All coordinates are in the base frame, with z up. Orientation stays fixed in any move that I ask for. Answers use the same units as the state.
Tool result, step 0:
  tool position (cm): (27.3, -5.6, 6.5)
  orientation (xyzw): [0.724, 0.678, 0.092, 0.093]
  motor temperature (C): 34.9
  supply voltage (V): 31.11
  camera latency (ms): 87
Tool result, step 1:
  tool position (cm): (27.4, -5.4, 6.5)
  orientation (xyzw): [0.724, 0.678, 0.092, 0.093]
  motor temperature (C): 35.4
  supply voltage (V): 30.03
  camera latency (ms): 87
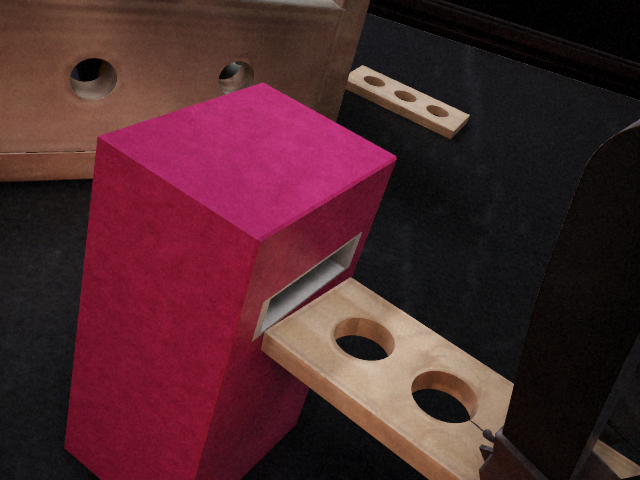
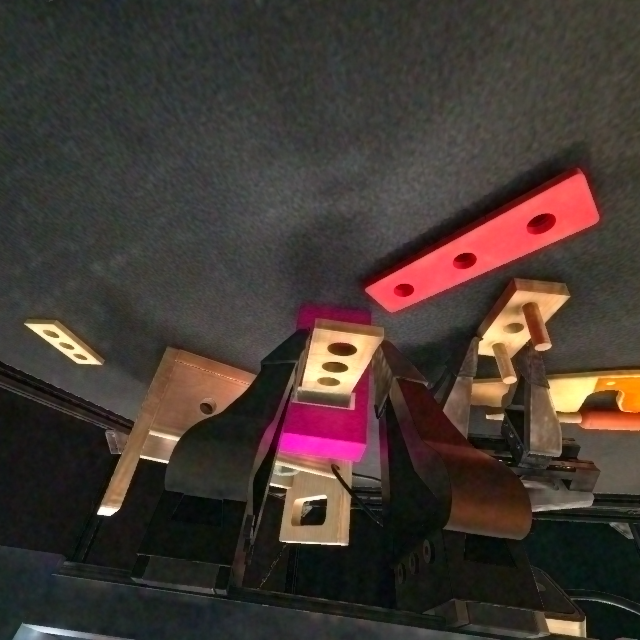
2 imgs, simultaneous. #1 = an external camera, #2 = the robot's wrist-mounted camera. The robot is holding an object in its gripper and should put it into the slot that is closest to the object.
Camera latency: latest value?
87 ms
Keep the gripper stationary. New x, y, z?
(27.4, -5.4, 6.5)
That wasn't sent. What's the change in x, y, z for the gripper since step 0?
(0.1, 0.2, 0.0)
